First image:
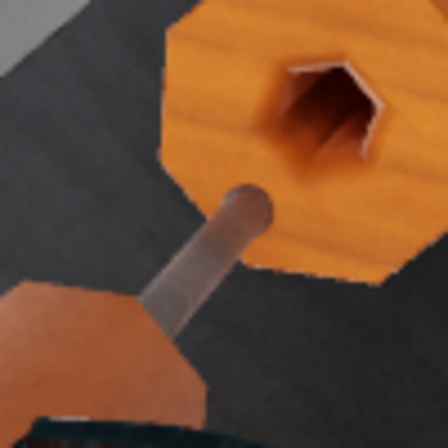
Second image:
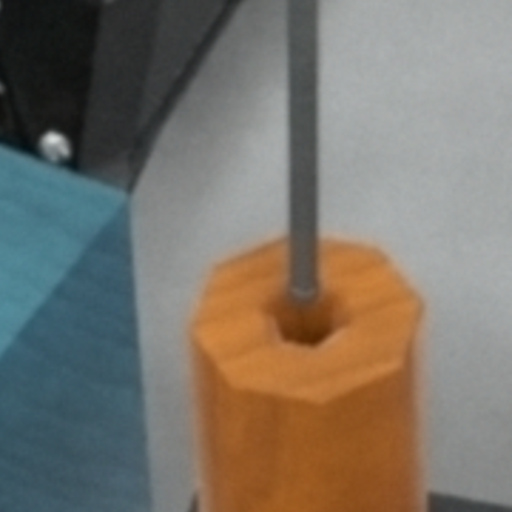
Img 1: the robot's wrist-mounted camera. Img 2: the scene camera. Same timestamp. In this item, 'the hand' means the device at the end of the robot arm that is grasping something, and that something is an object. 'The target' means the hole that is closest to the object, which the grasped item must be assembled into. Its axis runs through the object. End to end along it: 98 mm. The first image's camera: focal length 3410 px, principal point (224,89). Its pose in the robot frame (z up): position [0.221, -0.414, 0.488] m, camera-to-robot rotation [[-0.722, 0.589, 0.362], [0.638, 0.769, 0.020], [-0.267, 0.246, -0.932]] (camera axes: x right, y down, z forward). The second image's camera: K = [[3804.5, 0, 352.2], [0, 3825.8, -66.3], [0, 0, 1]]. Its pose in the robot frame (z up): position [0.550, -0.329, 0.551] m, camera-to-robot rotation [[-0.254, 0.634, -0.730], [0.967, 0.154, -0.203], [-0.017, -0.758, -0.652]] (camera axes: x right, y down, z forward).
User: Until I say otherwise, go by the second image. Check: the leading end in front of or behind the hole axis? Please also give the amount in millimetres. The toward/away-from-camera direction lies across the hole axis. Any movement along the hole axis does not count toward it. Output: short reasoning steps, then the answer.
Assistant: The second image: leading end at (303,302), hole at (306,313)
The first image: leading end at (252,205), hole at (321,118)
Let g be the gap along the axis, d the offset away from the second image's camera, and s the offset to the right in the second image
s ≈ -0.2 mm
In the second image it looks 1.1 mm out along the axis: 0.69 g + 0.72 d = 1.1
In the first image it looks 7.1 mm out along the axis: 0.35 g - 0.92 d - 0.15 s = 7.1
Solving: g = 6.9 mm, d = -5.1 mm
Answer: In front, 5.1 mm

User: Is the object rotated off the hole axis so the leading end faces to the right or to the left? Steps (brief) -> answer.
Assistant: Leading end at (303,302)
30 mm back along its center line: (303,56)
If it were straight, that would be at (295,74)
The difference has a component of 8.6 px to the right
At about 10.84 px/mm, that's 8.6 / 10.84 = 0.8 mm
Its back end leans asin(0.8 / 30) = 2° that way, so its leading end points to the left
Answer: Left

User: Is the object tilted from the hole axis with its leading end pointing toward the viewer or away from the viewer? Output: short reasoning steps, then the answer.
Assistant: Leading end at (303,302)
30 mm back along its center line: (303,56)
If it were straight, that would be at (295,74)
The difference has a component of 19.2 px away from the viewer
At about 7.39 px/mm, that's 19.2 / 7.39 = 2.6 mm
Its back end leans asin(2.6 / 30) = 5° that way, so its leading end points toward the viewer
Answer: Toward
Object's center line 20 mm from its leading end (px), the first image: (187,281)
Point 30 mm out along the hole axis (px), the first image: (196,249)
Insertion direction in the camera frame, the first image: [0.27, -0.25, 0.93]
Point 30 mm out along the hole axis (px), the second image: (298,91)
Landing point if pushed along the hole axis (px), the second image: (305,351)
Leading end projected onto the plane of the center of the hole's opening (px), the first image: (279,176)

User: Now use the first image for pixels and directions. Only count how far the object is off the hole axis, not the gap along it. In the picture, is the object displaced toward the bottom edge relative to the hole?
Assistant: Yes

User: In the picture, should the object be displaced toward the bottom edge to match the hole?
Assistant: No

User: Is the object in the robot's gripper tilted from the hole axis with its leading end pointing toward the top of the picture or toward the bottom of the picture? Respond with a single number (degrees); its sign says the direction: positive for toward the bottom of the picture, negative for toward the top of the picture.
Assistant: 3

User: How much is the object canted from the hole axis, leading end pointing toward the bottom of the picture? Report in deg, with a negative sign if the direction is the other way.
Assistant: 3
